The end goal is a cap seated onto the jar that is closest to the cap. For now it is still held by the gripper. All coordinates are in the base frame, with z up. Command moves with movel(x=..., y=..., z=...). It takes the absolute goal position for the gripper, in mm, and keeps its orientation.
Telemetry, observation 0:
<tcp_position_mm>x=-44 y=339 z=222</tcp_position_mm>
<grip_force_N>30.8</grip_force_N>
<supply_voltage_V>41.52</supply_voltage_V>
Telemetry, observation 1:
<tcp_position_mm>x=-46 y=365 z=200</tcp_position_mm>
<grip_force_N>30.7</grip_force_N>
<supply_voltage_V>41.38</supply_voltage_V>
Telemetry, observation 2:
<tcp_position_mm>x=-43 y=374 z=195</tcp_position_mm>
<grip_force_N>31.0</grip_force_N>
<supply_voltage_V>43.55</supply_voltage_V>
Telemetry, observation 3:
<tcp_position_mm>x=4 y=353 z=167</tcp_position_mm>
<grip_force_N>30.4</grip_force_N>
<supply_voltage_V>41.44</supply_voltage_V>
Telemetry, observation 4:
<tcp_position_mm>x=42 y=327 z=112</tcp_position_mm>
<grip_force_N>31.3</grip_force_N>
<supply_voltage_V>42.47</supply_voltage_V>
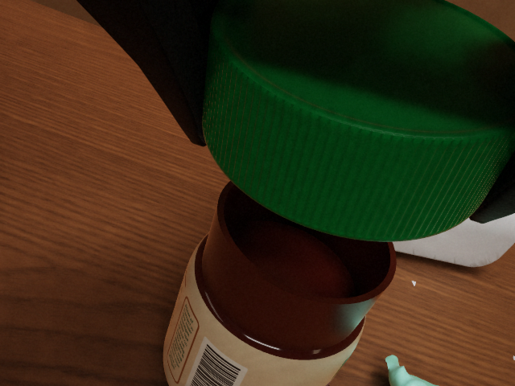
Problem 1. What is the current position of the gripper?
x=42 y=327 z=112
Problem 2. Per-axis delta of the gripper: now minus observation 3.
x=38 y=-26 z=-55
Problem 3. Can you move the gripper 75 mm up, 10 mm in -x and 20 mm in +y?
movel(x=32, y=347, z=187)
